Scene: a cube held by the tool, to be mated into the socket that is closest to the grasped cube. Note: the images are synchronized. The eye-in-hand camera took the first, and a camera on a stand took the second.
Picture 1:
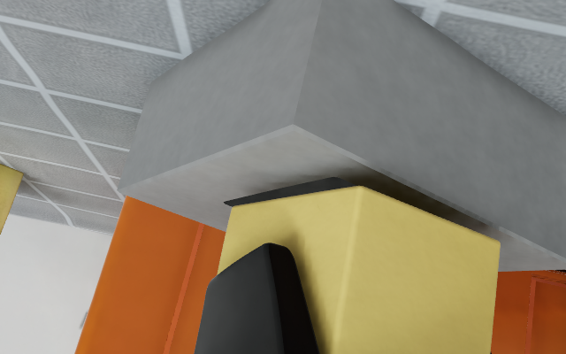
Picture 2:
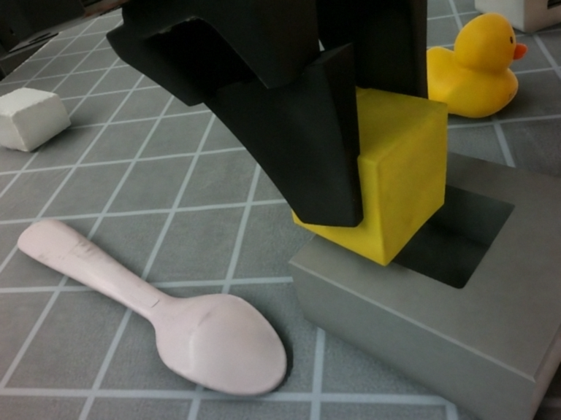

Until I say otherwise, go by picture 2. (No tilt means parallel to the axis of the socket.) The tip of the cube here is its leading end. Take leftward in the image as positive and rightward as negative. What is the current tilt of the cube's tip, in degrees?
2°
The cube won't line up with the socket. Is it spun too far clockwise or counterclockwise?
It's spun 3° too far clockwise.
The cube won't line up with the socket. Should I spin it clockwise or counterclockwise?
Spin it 3° counterclockwise.
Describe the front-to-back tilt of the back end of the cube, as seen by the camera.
Leaning away from the camera
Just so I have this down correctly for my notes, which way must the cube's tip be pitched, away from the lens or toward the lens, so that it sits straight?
Away
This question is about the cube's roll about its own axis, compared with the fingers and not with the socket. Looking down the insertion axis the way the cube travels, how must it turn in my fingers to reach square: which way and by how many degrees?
Counterclockwise, 6 degrees
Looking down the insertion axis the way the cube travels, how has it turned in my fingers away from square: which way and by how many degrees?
Clockwise, 6 degrees
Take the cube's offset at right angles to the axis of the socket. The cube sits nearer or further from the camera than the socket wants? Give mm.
Further, 1 mm.
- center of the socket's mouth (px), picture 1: (346, 222)
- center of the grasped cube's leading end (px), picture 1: (360, 222)
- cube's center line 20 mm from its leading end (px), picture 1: (344, 334)
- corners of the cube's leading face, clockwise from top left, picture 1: (230, 204), (360, 183), (502, 240), (361, 248)
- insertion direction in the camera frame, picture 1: [0.22, -0.92, 0.31]
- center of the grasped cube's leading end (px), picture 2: (369, 214)
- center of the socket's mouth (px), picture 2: (428, 223)
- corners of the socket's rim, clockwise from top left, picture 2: (403, 172), (519, 205), (461, 290), (340, 240)
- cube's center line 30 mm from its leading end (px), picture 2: (364, 131)
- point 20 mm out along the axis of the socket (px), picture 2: (427, 172)
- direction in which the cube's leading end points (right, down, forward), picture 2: [0.16, 0.78, 0.60]
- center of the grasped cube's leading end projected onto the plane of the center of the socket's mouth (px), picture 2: (370, 224)
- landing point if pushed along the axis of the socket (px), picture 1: (365, 199)
